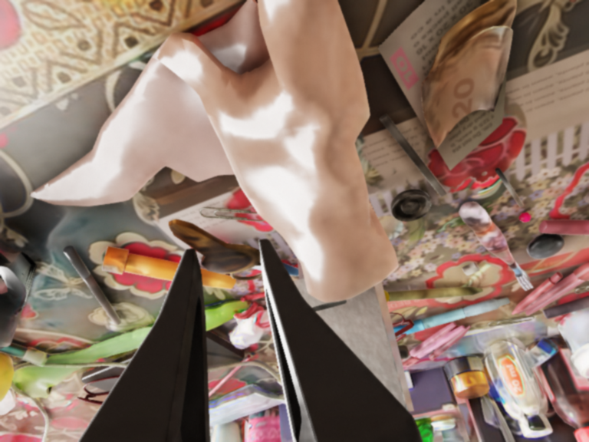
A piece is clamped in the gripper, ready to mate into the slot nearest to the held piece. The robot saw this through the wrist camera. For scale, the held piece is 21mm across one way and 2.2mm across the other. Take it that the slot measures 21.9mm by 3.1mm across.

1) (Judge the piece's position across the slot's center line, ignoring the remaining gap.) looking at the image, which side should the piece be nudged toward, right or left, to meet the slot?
right
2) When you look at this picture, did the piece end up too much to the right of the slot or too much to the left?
left
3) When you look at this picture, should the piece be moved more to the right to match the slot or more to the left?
right
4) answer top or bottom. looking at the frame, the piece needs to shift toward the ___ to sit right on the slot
top
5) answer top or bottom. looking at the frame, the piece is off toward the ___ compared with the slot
bottom
